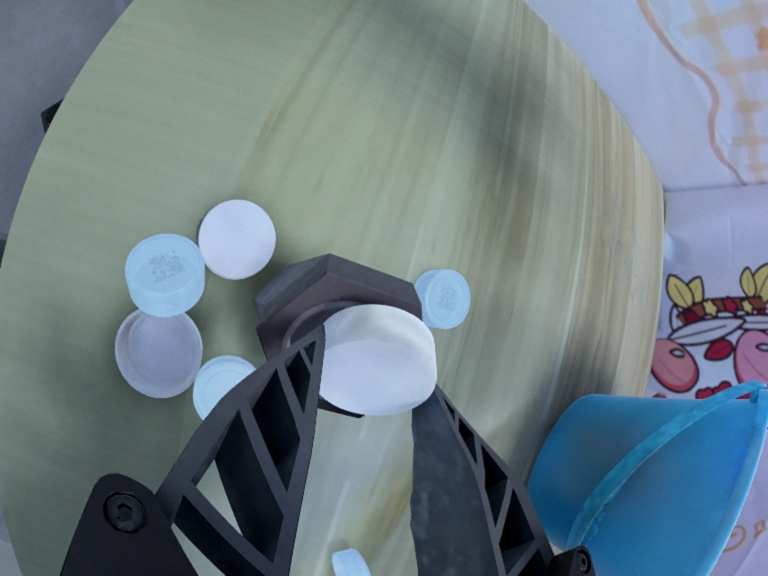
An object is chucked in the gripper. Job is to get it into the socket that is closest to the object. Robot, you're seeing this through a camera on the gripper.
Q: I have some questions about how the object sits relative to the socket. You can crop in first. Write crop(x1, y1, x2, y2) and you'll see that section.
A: crop(200, 90, 550, 440)
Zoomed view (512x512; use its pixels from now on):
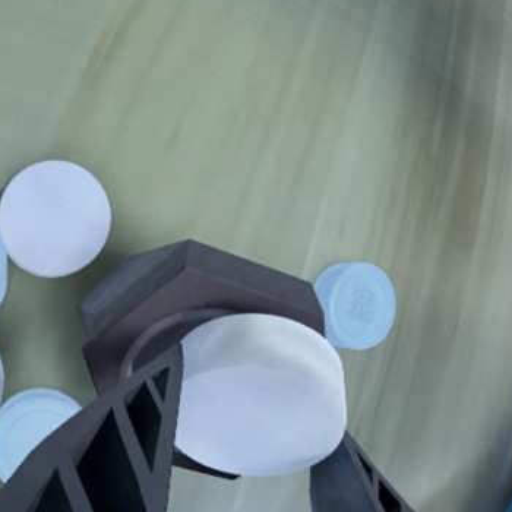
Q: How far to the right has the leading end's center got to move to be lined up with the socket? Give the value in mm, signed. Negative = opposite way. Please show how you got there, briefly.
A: Leading end at (256, 378), socket at (211, 391)
Gap along the axis ≈ 5.1 mm
Pushed straight in, it lands at (254, 363)
Its miss has a component of 44.2 px to the right
Scale that way ≈ 5.02 px/mm
Offset = 44.2 / 5.02 = 8.8 mm
So: -8.8
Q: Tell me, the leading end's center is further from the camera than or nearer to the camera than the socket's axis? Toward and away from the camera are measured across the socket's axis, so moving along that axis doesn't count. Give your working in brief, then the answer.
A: Leading end at (256, 378), socket at (211, 391)
Gap along the axis ≈ 5.1 mm
Pushed straight in, it lands at (254, 363)
Its miss has a component of 26.1 px nearer to the camera
Scale that way ≈ 4.07 px/mm
Offset = 26.1 / 4.07 = 6.4 mm
So: Nearer
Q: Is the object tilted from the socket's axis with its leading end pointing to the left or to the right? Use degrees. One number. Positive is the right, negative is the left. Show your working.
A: Leading end at (256, 378)
10 mm back along its center line: (253, 420)
If it were straight, that would be at (260, 411)
The difference has a component of 7.3 px to the left
At about 5.81 px/mm, that's 7.3 / 5.81 = 1.3 mm
Its tail end leans asin(1.3 / 10) = 7° that way, so its leading end points to the right
So: 7
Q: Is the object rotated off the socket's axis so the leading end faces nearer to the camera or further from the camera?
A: Nearer
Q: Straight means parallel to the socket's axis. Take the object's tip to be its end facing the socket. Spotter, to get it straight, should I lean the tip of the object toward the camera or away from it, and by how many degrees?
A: Away from the camera, 12°
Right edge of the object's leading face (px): (342, 380)
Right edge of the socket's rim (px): (297, 386)
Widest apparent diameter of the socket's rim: 171 px
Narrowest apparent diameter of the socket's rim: 137 px
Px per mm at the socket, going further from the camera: 3.9
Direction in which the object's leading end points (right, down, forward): [0.03, -0.61, 0.79]
